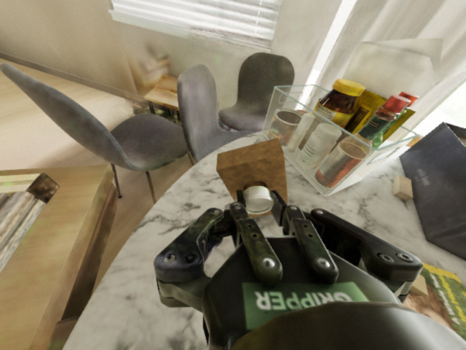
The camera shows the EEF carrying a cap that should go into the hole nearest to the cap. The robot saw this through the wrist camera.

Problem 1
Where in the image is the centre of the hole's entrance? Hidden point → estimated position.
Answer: (255, 188)
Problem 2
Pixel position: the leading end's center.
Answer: (255, 193)
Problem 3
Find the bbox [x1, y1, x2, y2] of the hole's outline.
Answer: [242, 180, 267, 195]
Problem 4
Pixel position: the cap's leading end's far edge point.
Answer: (256, 199)
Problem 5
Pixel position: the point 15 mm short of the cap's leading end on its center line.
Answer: (257, 205)
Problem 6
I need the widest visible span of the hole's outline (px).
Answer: 25 px
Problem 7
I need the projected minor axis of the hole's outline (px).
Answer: 14 px
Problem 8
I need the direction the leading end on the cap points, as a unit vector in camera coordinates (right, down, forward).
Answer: [-0.02, -0.76, 0.65]
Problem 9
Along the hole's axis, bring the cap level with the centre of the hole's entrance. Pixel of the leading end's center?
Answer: (254, 181)
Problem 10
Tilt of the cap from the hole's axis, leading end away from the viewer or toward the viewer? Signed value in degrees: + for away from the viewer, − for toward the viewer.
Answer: -1
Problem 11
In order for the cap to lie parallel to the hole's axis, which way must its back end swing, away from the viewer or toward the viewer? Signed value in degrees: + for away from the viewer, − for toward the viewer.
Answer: -1
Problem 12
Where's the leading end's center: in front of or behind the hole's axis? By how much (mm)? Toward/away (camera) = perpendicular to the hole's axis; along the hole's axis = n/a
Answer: in front, 14.3 mm
